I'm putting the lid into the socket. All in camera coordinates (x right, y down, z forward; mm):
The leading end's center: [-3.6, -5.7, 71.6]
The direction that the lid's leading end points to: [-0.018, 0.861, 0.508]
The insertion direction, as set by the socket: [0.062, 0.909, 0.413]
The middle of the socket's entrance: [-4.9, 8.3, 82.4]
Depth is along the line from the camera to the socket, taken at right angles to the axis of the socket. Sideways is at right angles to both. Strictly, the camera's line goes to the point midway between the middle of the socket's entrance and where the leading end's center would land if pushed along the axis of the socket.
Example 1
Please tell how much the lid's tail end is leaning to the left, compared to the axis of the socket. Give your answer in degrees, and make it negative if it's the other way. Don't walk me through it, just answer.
-4

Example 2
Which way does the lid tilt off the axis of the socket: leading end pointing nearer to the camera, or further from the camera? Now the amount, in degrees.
6° further

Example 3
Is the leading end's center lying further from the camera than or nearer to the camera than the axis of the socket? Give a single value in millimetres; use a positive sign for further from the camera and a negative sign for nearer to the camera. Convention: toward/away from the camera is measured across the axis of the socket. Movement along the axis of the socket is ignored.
-4.2

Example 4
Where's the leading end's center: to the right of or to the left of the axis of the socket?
Right
